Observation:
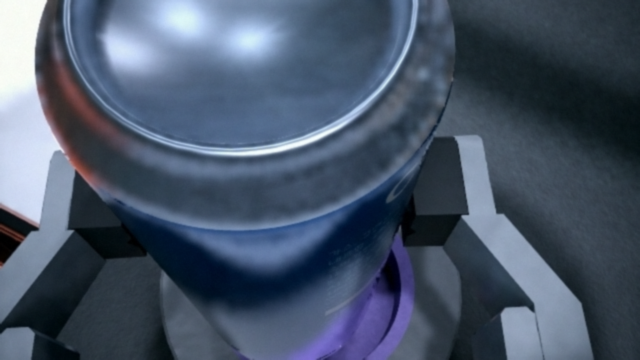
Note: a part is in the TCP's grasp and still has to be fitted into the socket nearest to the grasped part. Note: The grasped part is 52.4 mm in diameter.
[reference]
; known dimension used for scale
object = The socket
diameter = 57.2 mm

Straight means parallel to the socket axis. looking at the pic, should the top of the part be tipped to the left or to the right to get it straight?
right

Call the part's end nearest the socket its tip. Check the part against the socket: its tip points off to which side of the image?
Right

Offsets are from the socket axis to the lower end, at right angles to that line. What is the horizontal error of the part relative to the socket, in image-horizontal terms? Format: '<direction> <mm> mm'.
left 8.6 mm

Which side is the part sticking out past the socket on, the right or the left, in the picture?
left

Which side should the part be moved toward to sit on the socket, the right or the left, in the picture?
right

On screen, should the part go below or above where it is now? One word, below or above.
above

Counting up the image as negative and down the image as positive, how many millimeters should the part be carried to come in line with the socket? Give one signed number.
-1.6 mm
